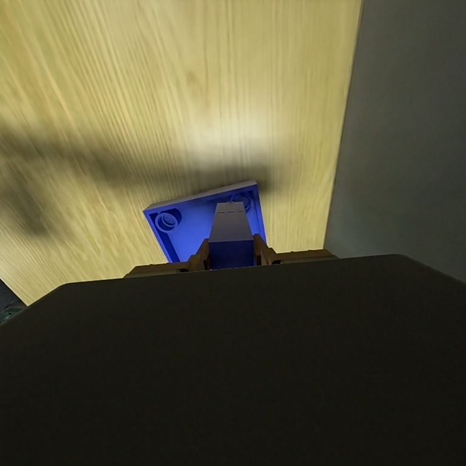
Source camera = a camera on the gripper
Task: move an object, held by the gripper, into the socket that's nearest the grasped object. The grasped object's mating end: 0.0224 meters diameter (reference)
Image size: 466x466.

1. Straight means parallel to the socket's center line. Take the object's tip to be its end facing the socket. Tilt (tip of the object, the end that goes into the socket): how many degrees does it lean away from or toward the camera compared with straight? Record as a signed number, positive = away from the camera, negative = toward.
3°
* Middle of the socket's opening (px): (242, 205)
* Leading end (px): (230, 208)
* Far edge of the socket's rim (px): (243, 214)
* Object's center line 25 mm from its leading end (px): (230, 214)
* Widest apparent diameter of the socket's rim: 18 px
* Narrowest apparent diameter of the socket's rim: 17 px
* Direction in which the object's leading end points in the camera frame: [-0.02, -0.41, 0.91]
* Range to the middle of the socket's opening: 24.0 cm
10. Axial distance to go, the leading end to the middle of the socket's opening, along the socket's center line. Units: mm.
Can't tell exactly from this far: probably 5 to 30 mm. A closer look would settle it.
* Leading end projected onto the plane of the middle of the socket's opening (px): (230, 206)
